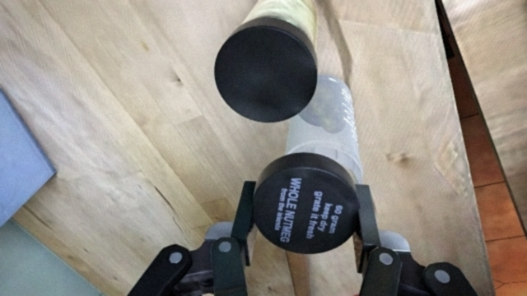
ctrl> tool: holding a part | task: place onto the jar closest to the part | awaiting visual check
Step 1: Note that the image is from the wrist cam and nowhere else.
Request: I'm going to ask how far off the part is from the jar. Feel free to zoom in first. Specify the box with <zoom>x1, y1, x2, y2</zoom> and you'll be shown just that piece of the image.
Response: <zoom>220, 50, 440, 270</zoom>
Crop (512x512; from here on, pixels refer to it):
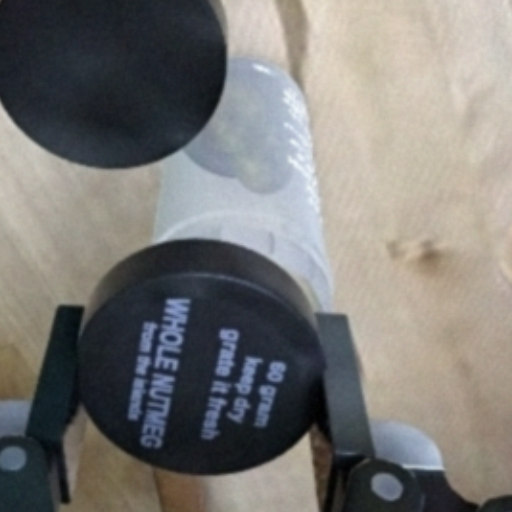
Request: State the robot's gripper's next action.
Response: Tilt the part's tail end 3 degrees to the left and 9 degrees further from the camera, pivoting on its leading end. Shift the part 7.8 mm to the right and 10.3 mm further from the camera. Then push it straight on.
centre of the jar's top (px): [234, 321]
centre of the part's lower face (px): [197, 342]
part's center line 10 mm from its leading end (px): [197, 371]
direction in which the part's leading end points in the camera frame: [0.11, -0.45, 0.89]
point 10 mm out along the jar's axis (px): [233, 350]
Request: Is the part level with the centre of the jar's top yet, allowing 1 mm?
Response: no
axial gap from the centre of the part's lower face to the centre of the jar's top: 18.8 mm
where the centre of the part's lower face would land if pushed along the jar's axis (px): [202, 285]
